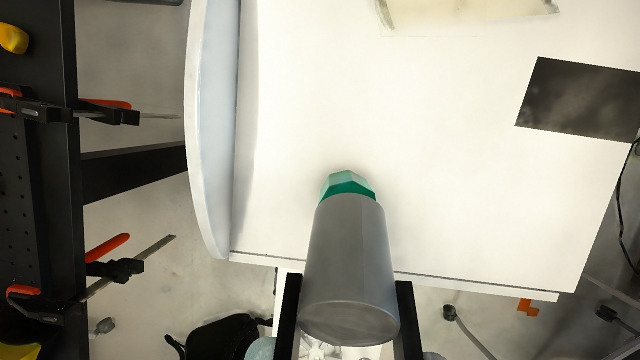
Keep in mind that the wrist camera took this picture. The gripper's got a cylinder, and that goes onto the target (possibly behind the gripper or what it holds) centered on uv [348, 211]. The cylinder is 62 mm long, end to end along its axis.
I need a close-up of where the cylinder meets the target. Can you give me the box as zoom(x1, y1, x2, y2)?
zoom(250, 130, 480, 360)
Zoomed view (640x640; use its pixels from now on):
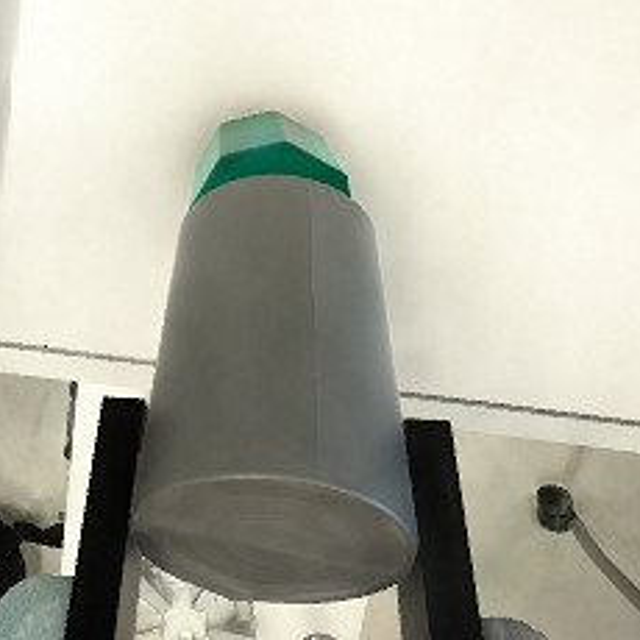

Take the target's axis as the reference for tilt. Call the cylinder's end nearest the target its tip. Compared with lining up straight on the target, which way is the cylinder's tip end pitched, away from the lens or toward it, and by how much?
Toward the lens, 24.2°

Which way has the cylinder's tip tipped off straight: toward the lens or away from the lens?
Toward the lens, by 24.2°.

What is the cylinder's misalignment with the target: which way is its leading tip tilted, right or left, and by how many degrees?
Right, 9.0 degrees

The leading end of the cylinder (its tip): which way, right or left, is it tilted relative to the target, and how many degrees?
Right, 9.0°

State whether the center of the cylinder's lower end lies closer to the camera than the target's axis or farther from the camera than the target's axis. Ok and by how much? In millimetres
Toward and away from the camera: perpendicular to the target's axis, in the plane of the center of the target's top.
0 mm
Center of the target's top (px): (273, 226)
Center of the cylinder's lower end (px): (276, 246)
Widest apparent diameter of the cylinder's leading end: 199 px
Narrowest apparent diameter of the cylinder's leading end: 137 px
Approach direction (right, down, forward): [0.04, -0.22, 0.97]
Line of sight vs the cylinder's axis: 46.7°
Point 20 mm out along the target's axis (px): (279, 258)
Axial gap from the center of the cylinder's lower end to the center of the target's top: 13 mm
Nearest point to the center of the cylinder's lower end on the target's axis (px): (277, 246)
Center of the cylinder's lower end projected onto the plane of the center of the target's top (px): (272, 225)
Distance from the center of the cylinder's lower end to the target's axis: 0 mm
